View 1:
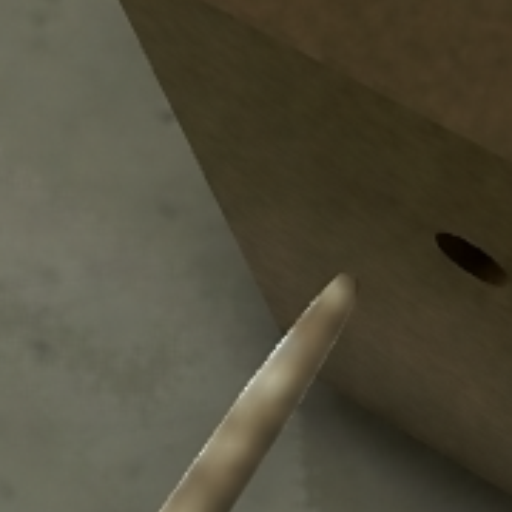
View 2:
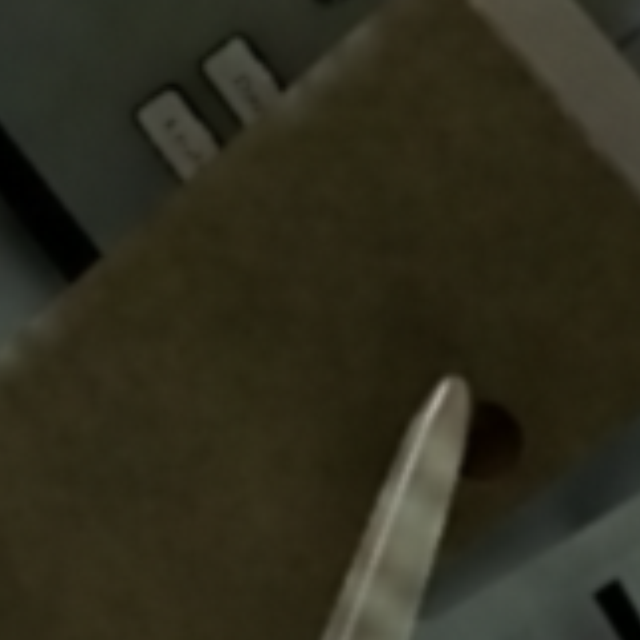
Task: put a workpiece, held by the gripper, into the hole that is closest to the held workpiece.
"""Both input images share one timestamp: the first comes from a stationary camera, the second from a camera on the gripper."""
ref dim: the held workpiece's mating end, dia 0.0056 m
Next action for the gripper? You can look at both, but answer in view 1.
Move the workpiece 8.5 mm right and 1.9 mm farther from the camera. Then push it straight in.
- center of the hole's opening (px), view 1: (472, 259)
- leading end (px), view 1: (353, 276)
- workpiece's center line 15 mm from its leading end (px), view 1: (267, 403)
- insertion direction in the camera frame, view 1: [0.57, -0.81, 0.16]
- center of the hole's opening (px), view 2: (480, 440)
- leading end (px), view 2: (454, 386)
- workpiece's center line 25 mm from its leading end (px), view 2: (420, 482)
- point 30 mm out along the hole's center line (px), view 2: (437, 556)
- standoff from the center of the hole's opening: 8.6 mm
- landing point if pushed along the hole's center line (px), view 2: (466, 359)
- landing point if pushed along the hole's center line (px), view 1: (403, 205)
